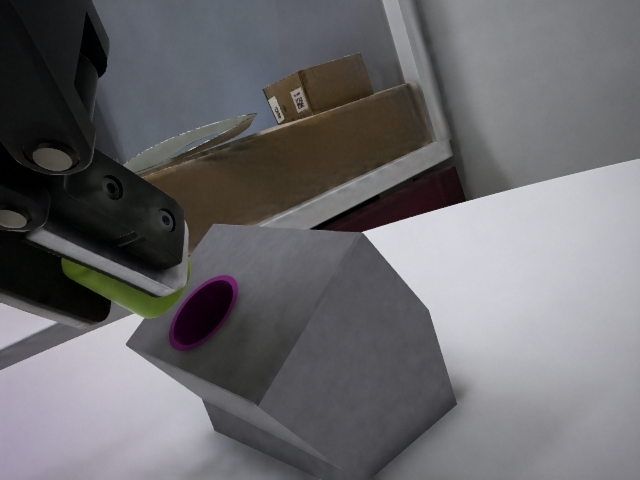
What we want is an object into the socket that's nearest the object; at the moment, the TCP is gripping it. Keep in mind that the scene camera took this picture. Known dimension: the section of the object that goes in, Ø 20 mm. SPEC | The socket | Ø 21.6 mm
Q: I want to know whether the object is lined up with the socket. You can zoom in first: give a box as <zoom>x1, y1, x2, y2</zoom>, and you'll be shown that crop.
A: <zoom>110, 230, 270, 390</zoom>
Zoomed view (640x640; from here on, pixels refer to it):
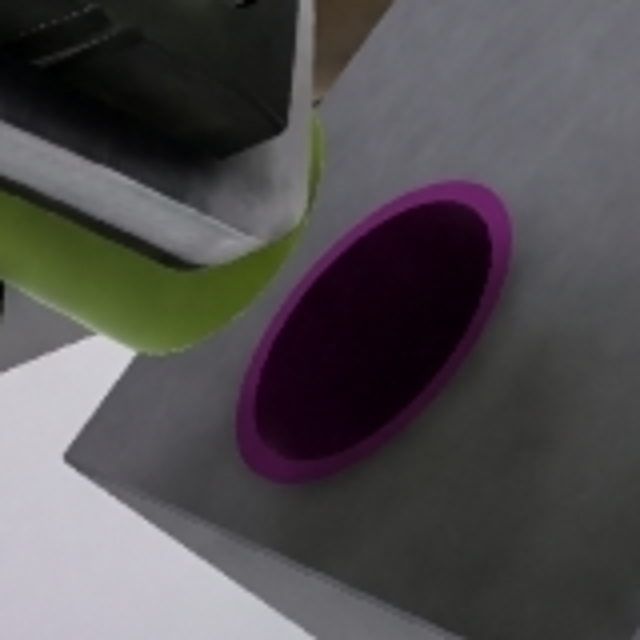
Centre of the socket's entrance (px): (371, 326)
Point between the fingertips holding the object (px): (125, 179)
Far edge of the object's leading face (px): (147, 166)
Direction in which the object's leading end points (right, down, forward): [0.55, 0.49, 0.68]
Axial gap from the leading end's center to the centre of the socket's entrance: 15 mm
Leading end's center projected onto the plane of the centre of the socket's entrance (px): (371, 345)
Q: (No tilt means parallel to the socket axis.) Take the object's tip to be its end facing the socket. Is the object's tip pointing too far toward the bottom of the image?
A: No
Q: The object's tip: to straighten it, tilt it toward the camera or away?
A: Toward, by 9°.
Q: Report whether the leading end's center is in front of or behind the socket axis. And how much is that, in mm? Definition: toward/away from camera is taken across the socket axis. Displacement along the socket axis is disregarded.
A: In front, 2 mm
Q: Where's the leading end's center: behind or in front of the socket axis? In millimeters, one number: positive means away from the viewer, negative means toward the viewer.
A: -2
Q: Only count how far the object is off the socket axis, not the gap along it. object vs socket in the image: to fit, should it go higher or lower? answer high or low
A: high
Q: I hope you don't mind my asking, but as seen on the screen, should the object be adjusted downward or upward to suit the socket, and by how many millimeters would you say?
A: Upward, 1 mm
